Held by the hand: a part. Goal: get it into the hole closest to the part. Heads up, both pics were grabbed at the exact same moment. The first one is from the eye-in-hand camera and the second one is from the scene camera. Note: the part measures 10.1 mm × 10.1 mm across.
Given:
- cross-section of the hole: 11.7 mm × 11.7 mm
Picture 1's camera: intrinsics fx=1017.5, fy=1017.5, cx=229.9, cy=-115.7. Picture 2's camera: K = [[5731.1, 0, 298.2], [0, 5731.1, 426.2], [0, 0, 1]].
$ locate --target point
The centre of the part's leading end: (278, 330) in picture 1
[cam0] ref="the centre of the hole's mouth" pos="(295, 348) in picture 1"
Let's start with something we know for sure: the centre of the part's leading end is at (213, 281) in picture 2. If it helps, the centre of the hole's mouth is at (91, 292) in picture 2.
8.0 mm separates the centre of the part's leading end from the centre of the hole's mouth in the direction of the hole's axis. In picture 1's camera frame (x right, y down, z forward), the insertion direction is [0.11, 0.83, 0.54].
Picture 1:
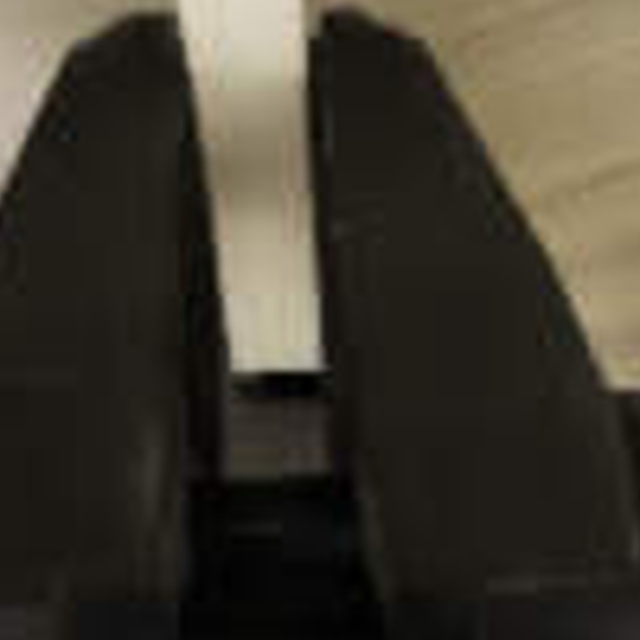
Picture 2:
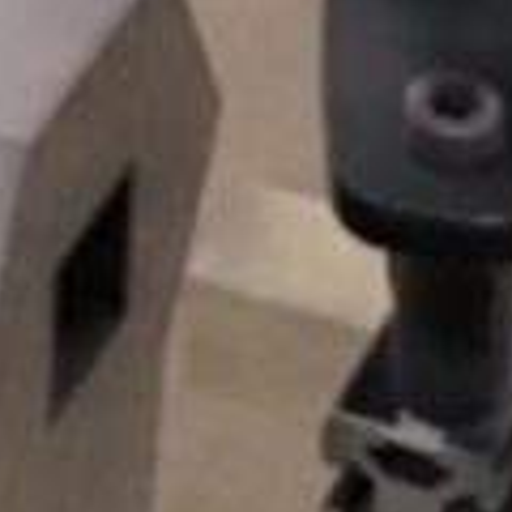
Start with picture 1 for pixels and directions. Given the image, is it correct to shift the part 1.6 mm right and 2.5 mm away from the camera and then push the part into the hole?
Not yet. Roll the part 4 deg clockwise, as seen from its tail end. Then make that move, and guide it straight in.
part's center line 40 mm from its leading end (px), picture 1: (251, 75)
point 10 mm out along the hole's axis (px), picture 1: (288, 297)
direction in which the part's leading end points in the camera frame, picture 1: [0.09, 0.83, 0.55]
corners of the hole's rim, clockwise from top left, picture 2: (129, 172), (123, 311), (53, 413), (58, 272)
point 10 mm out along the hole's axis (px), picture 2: (234, 334)
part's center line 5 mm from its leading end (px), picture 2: (285, 302)
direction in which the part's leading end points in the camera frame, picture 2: [-0.92, -0.28, 0.27]
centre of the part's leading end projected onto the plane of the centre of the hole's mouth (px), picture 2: (100, 248)
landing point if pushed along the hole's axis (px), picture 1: (284, 370)
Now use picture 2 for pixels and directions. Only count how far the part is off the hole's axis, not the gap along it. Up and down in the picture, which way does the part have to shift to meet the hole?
Down
